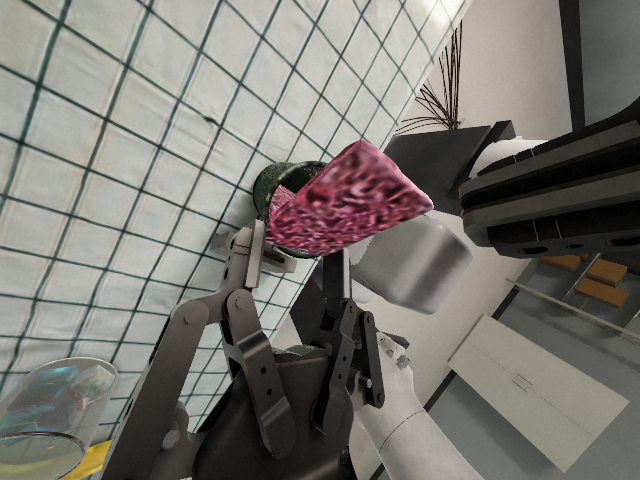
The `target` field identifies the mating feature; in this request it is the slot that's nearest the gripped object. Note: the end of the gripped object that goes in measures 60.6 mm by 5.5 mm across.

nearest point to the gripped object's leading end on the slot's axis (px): x=315, y=244
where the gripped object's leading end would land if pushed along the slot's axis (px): x=241, y=255

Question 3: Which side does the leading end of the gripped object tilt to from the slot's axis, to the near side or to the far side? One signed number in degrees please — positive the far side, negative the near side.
2
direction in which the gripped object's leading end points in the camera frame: [-0.63, 0.34, 0.70]
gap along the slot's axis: 86.4 mm
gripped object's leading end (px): x=291, y=247

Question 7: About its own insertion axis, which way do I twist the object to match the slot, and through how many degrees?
Clockwise, through 7 degrees.

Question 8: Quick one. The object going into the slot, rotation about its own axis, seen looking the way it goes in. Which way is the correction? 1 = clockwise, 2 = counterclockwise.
1
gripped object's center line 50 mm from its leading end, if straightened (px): x=345, y=238

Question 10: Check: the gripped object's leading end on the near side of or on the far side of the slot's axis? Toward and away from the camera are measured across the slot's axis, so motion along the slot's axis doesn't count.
near side

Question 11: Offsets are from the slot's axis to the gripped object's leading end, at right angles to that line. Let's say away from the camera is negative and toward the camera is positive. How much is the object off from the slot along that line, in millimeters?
+25.3 mm
